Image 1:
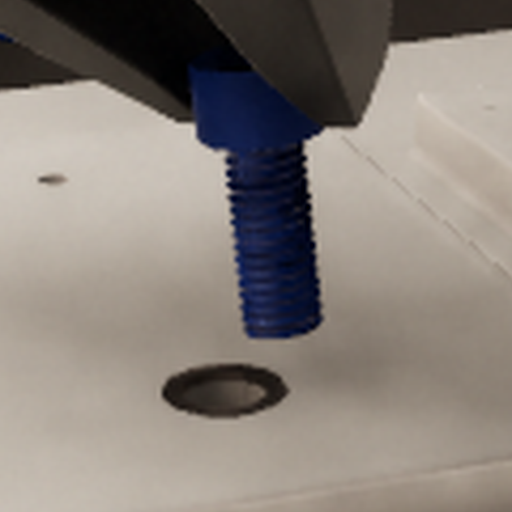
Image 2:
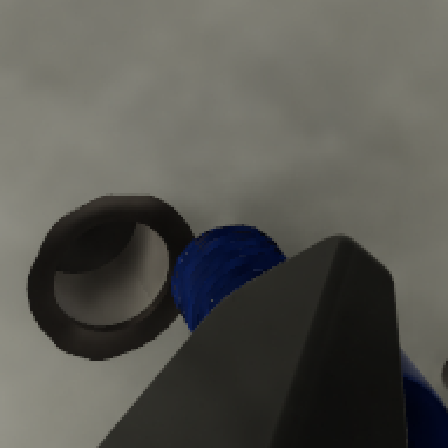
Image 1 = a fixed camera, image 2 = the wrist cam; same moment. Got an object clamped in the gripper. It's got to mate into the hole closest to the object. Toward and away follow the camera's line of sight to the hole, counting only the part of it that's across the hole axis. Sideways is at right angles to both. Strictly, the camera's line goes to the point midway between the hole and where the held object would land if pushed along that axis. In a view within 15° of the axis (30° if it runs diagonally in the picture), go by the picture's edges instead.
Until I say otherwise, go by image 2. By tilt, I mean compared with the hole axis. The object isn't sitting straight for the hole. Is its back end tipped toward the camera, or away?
Toward
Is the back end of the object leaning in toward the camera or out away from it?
toward
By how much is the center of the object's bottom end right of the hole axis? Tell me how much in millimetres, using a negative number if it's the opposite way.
6.8
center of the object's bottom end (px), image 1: (283, 325)
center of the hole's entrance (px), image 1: (224, 389)
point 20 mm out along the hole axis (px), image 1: (219, 203)
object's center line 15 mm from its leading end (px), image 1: (267, 184)
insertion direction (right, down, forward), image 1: [0.05, 0.93, 0.38]
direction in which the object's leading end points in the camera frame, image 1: [0.13, 0.94, 0.32]
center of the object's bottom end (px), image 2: (227, 275)
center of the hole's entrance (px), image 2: (113, 276)
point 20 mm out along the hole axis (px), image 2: (196, 423)
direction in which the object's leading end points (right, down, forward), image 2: [-0.31, -0.19, 0.93]
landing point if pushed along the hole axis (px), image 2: (204, 242)
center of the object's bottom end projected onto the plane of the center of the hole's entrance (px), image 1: (283, 373)
